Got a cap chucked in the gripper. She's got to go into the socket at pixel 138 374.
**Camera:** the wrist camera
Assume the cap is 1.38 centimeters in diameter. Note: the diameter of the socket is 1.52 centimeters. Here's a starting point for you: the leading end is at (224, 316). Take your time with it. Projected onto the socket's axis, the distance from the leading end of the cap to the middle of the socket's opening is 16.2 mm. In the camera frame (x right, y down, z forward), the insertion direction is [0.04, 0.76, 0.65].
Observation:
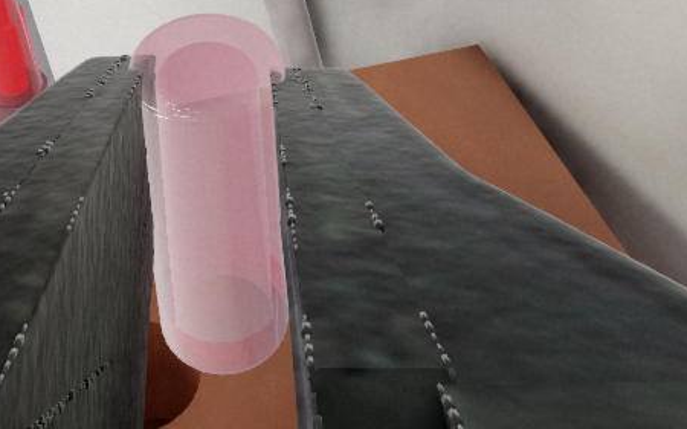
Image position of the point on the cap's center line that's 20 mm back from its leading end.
(215, 203)

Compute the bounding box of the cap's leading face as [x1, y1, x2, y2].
[161, 263, 288, 375]

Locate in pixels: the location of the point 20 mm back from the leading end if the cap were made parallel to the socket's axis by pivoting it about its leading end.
(215, 192)

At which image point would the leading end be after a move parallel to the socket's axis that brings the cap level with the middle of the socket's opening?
(230, 397)

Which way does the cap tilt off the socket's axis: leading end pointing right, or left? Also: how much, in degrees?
0.5° right

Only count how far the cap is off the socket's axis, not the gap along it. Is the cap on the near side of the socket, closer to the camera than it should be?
Yes

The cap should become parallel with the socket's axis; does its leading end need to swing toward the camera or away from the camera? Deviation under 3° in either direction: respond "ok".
toward
